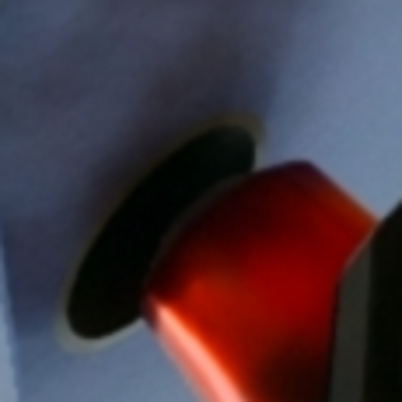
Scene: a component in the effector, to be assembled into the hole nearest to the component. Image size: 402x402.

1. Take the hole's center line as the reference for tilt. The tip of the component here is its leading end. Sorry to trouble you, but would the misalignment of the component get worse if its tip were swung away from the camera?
No
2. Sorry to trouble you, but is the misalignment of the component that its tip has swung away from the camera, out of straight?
No
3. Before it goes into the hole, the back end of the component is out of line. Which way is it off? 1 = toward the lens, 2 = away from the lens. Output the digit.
2
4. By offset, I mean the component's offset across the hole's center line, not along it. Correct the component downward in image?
Yes
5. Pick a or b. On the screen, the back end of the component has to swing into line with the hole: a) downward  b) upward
b
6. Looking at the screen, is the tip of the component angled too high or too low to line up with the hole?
Too high
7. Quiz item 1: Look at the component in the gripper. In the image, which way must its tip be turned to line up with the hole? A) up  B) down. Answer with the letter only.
B
